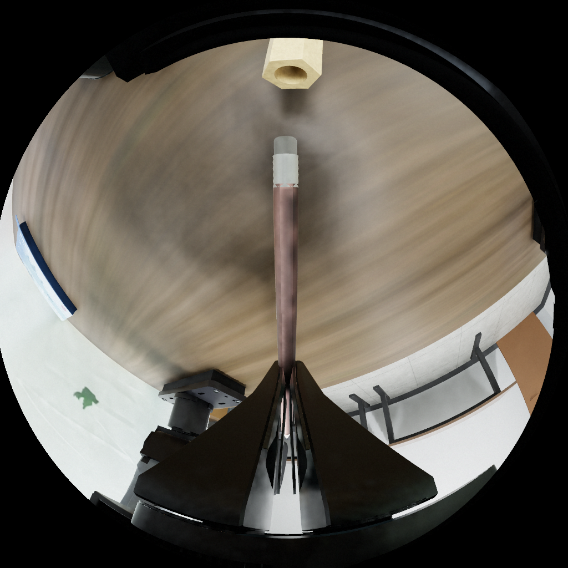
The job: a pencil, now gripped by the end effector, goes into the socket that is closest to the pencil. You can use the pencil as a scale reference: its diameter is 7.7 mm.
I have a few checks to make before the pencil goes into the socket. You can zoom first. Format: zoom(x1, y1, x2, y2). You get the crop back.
zoom(200, 30, 410, 240)
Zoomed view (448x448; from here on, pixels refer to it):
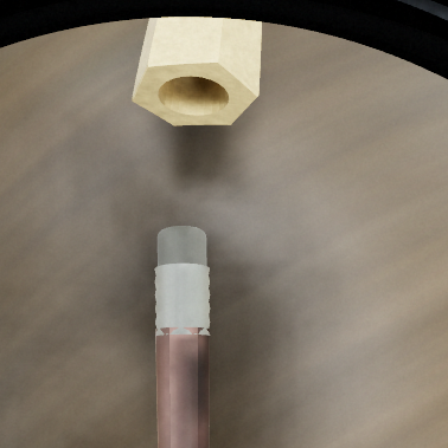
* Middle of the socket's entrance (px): [193, 96]
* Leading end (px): [181, 230]
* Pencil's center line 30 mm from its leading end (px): [183, 430]
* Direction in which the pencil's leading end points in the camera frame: [-0.01, -0.91, -0.42]
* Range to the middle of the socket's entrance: 8.0 cm
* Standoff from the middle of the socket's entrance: 27 mm
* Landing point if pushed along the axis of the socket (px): [197, 96]
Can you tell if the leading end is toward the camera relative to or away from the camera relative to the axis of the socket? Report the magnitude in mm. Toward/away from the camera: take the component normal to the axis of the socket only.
0 mm
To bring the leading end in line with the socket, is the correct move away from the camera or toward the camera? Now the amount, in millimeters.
0 mm
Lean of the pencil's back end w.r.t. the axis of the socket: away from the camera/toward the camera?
Away
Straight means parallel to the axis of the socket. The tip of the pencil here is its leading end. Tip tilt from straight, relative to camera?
6.1° toward the camera.
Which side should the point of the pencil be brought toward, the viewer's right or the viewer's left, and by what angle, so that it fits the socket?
The viewer's right, 5.9°
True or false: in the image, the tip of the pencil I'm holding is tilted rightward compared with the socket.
False
